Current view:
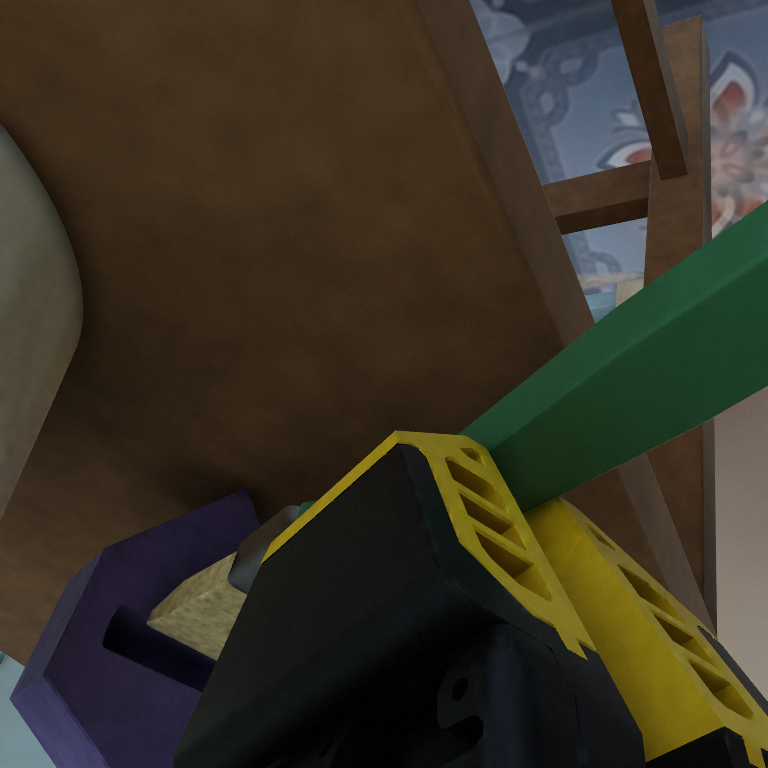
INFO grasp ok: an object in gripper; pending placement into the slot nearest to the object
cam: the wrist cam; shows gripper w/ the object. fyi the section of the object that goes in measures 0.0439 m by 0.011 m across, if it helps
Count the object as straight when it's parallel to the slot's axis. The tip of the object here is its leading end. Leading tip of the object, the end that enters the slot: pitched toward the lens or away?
Toward the lens
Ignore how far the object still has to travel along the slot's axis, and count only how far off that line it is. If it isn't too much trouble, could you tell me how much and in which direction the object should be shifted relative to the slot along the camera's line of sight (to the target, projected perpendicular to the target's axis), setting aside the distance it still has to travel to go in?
8 mm toward the camera
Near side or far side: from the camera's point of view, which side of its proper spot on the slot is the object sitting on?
Far side
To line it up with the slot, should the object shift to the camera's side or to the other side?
the camera's side
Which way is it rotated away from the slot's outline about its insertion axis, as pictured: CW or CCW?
CW
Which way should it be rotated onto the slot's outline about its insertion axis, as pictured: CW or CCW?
CCW
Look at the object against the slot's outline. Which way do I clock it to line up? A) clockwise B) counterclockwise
B
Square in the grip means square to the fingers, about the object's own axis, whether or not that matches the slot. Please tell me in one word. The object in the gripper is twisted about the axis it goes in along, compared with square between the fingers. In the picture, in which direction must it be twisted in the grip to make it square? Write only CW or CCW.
CCW
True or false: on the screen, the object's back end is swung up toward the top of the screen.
True
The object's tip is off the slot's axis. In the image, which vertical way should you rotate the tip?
Up
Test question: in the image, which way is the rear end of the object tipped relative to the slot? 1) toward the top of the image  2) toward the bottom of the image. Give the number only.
1
